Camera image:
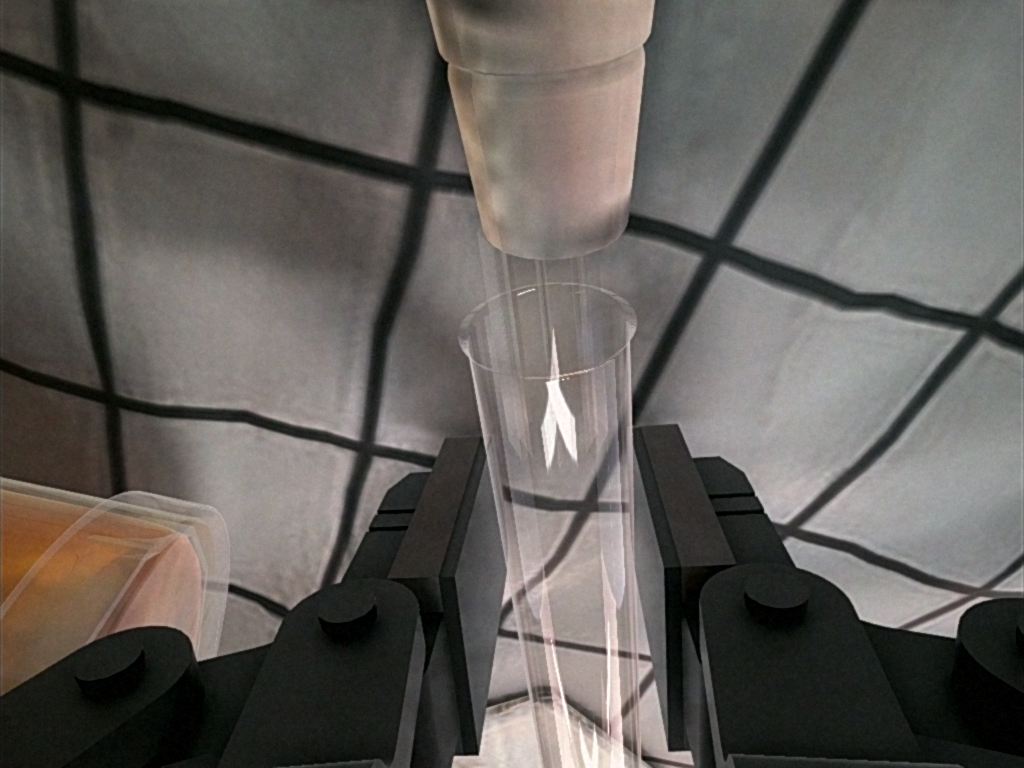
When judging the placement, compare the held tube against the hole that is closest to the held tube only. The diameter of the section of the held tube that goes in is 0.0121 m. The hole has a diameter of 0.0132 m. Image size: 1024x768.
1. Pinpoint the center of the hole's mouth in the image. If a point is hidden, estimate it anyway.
(555, 224)
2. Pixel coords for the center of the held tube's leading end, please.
(536, 224)
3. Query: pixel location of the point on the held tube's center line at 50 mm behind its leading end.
(569, 544)
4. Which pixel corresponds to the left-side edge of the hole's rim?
(490, 230)
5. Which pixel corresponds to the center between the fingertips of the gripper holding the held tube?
(565, 514)
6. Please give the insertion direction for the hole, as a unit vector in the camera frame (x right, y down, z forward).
[-0.09, -0.76, -0.64]
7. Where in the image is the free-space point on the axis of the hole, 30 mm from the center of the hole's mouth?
(568, 434)
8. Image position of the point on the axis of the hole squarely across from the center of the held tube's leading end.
(555, 236)
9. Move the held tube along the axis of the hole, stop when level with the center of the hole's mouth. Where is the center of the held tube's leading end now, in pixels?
(535, 212)
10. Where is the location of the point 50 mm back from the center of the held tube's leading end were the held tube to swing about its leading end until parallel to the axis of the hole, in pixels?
(560, 523)
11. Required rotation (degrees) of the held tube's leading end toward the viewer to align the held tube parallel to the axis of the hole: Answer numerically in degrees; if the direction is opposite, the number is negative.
+5
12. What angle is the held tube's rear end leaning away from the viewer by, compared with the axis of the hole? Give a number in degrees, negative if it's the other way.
-5
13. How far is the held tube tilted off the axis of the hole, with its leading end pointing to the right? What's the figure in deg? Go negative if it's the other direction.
-1
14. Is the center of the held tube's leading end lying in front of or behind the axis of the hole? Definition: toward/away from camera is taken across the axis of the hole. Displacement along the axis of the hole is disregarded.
Behind
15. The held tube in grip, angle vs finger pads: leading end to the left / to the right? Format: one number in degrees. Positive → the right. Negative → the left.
-1
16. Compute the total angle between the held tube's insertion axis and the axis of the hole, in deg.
5°
